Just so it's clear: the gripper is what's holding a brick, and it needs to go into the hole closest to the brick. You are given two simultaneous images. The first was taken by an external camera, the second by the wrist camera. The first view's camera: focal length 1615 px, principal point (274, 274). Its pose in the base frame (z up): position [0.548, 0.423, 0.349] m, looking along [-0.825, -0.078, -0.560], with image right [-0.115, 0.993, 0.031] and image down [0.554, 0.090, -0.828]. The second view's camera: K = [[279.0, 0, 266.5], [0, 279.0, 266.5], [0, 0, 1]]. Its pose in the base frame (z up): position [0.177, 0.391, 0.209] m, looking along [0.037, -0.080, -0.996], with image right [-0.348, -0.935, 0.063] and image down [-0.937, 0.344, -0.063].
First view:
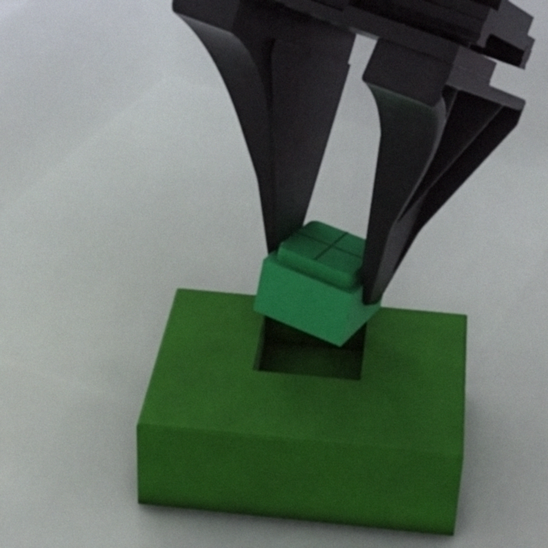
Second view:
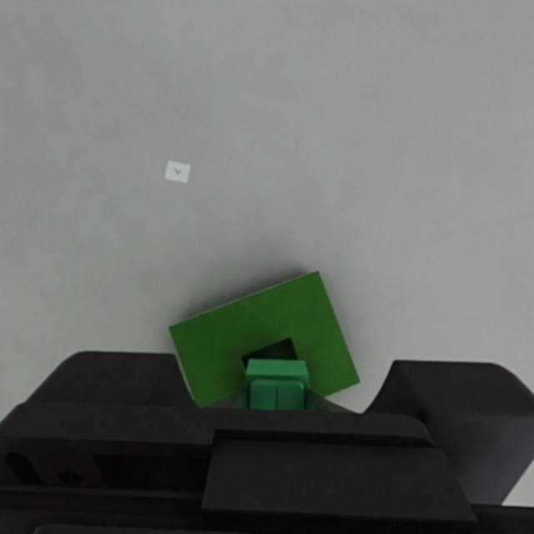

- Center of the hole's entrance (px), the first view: (311, 343)
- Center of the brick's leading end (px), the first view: (317, 309)
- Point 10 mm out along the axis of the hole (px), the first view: (312, 318)
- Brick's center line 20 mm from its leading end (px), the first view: (329, 256)
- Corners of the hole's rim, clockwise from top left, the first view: (265, 308), (367, 317), (360, 380), (252, 370)
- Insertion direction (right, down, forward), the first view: [-0.03, 0.83, 0.56]
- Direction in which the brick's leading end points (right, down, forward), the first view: [-0.17, 0.86, 0.49]
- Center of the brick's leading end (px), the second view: (276, 386)
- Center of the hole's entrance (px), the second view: (274, 373)
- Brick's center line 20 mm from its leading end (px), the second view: (276, 406)
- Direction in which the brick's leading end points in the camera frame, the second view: [0.03, -0.07, 1.00]
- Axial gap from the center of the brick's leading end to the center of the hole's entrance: 0.012 m
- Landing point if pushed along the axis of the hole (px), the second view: (274, 379)
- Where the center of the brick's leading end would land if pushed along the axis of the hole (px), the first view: (315, 337)
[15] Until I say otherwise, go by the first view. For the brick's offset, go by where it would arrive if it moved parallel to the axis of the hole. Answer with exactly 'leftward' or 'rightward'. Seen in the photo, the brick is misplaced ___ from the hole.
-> rightward
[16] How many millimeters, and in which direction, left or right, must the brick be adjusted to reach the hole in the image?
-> 1 mm, left
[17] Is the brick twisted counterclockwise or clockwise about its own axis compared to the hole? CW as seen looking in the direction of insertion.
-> Clockwise
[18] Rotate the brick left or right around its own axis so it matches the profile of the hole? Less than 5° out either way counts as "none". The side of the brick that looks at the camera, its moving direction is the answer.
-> Right
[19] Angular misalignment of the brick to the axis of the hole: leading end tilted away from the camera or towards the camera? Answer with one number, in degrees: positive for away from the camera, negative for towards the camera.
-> -5
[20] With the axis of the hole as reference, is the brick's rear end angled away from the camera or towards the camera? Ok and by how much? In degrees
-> Away, 5°
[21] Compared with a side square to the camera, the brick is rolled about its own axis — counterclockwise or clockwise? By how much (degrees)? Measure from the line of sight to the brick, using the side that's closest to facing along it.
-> Clockwise, 20°
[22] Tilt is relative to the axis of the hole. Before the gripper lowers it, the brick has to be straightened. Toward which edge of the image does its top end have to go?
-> Left
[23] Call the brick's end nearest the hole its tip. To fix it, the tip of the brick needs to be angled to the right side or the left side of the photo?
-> It needs to be angled to the right side.
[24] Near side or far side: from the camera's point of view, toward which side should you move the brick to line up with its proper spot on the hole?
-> Near side
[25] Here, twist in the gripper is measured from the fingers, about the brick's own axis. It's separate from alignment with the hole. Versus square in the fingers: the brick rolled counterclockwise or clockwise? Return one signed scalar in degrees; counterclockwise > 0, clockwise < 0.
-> 0
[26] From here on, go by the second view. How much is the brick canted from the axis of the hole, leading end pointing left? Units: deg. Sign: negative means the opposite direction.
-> -7
